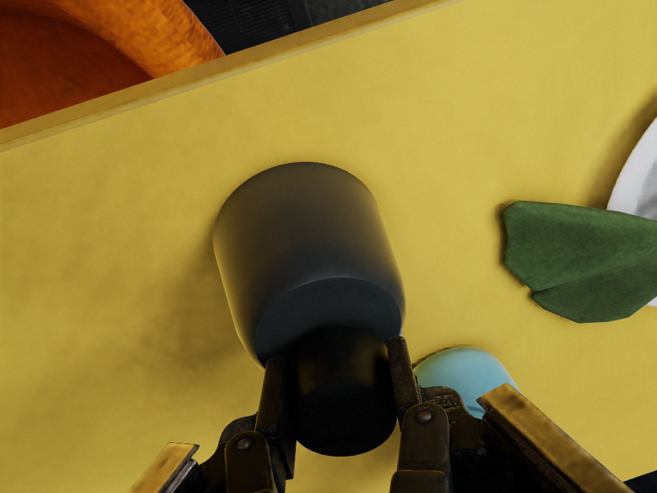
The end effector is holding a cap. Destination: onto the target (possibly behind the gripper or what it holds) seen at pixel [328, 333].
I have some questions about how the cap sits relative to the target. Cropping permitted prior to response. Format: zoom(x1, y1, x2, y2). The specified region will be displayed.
zoom(170, 143, 520, 493)
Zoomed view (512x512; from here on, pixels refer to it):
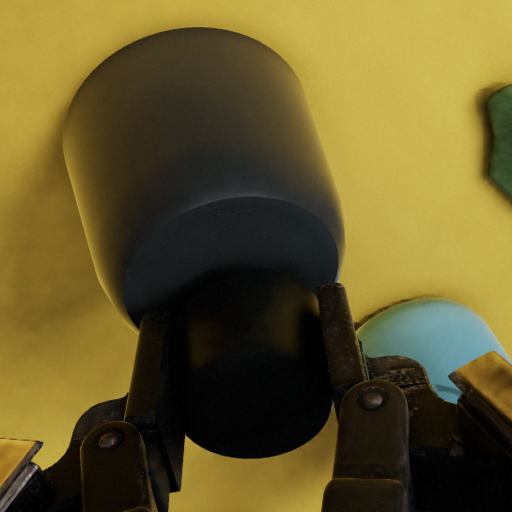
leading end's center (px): (249, 323)
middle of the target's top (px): (232, 278)
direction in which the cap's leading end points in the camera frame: [-0.02, -0.51, 0.86]
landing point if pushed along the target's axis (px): (244, 306)
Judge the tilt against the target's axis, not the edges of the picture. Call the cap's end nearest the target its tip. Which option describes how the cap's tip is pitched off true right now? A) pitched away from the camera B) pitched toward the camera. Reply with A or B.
A
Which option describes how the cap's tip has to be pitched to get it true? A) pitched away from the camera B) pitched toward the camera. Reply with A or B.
B
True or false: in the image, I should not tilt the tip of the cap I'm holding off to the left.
False
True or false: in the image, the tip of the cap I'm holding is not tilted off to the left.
True
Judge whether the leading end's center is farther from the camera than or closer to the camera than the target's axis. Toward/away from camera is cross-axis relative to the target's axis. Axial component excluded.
farther
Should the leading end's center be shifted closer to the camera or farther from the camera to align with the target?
closer
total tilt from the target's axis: 10.5°
